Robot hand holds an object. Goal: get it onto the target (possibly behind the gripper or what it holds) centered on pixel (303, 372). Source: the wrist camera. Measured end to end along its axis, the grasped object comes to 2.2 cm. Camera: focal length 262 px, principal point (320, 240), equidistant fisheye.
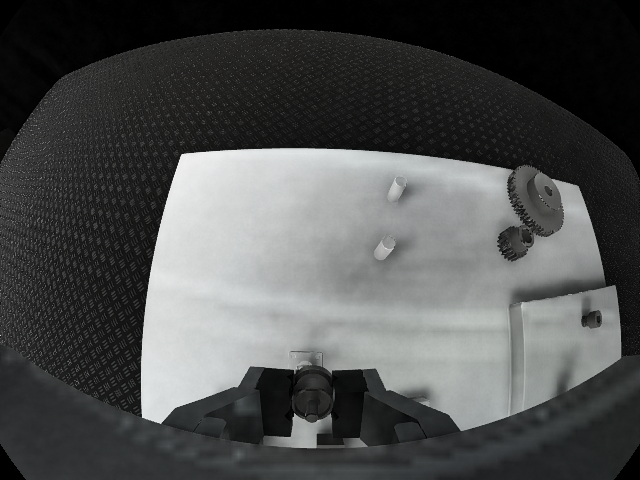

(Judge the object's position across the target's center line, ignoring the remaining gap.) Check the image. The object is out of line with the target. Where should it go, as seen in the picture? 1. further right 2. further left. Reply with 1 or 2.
2
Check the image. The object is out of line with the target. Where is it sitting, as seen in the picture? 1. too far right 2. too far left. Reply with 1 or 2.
1
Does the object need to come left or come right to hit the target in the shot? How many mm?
Left, 4.5 mm
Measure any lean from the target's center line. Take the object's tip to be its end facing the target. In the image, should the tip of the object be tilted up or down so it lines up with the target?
down
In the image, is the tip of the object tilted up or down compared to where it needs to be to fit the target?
up
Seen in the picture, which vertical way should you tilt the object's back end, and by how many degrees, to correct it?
Up, 20°
